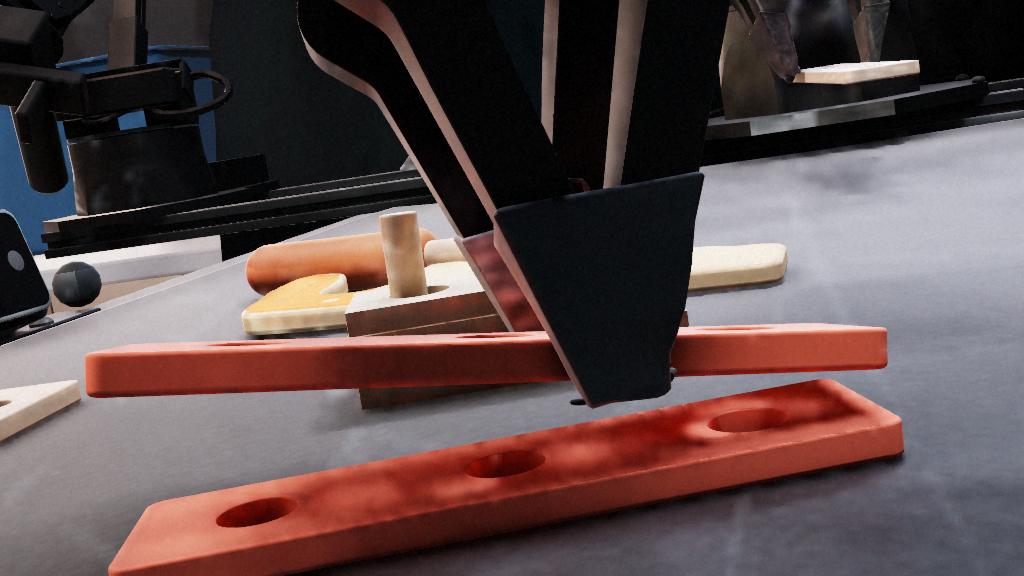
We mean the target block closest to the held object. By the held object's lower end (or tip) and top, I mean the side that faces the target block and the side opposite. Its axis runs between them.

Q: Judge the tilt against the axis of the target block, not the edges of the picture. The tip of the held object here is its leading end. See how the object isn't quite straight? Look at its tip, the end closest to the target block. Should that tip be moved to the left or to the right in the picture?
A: Right

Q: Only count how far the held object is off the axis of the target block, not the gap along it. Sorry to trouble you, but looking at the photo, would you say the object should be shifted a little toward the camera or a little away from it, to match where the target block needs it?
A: toward

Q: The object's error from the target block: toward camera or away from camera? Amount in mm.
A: Away from camera, 2 mm.

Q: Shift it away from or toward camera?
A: Toward

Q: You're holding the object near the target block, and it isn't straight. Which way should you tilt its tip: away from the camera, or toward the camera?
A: away
